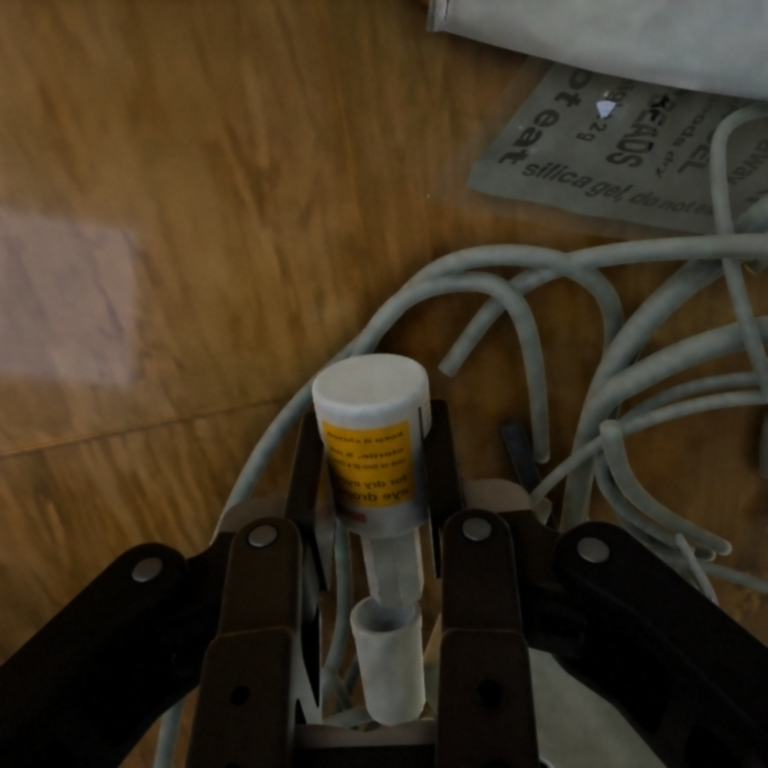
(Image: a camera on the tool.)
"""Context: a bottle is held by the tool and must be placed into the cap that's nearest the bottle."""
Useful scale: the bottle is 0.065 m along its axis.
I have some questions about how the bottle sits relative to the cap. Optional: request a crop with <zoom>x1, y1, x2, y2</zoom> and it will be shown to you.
<zoom>190, 420, 480, 710</zoom>
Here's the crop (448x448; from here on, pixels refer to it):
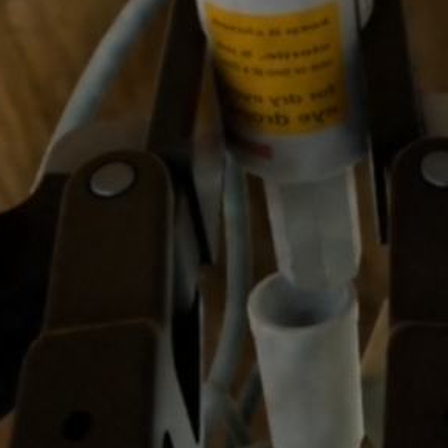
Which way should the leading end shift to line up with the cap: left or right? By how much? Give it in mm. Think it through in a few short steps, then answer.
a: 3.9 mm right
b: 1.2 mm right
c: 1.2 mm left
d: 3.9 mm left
Leading end at (320, 258), cap at (302, 297)
Gap along the axis ≈ 7.4 mm
Pushed straight in, it lands at (324, 295)
Its miss has a component of 22.1 px right
Scale that way ≈ 5.63 px/mm
Offset = 22.1 / 5.63 = 3.9 mm
So: d
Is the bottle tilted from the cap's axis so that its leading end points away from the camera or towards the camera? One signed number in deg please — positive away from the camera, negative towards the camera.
15
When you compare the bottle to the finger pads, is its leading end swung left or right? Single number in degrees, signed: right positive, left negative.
1
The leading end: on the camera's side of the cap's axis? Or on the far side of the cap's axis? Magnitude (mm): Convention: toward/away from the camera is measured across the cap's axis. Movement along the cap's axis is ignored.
Camera's side, 0.2 mm
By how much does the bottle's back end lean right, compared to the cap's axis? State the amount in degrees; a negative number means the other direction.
-1
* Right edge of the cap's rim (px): (348, 291)
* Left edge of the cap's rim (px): (255, 302)
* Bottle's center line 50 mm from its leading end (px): (288, 21)
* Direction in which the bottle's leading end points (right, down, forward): [0.10, 0.87, 0.47]
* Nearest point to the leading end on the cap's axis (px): (297, 260)
